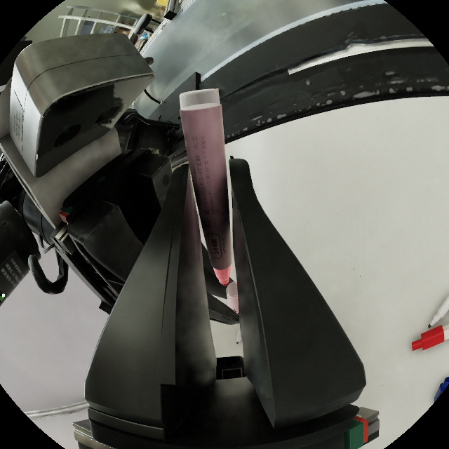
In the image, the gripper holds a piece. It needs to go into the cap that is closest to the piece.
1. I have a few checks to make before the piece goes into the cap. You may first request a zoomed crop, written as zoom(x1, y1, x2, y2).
zoom(170, 240, 270, 340)
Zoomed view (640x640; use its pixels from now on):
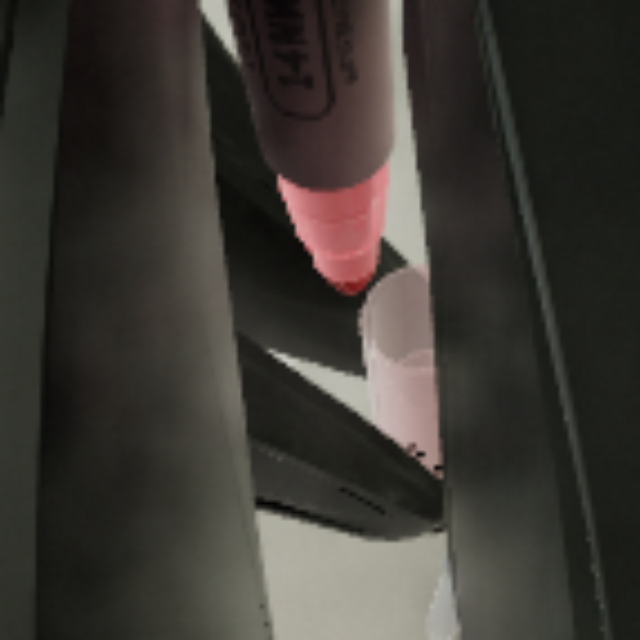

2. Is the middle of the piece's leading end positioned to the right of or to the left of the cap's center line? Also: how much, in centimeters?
left, 0.70 cm

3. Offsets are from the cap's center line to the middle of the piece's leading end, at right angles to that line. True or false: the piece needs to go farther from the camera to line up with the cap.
False

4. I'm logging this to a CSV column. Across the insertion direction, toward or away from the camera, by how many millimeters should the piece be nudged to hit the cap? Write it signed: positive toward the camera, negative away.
3.9
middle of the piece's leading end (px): [349, 287]
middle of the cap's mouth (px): [424, 318]
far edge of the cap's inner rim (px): [418, 271]
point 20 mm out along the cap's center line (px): [419, 214]
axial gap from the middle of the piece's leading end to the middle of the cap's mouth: 0.09 cm
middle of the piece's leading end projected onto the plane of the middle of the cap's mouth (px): [350, 291]
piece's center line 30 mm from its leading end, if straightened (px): [321, 111]
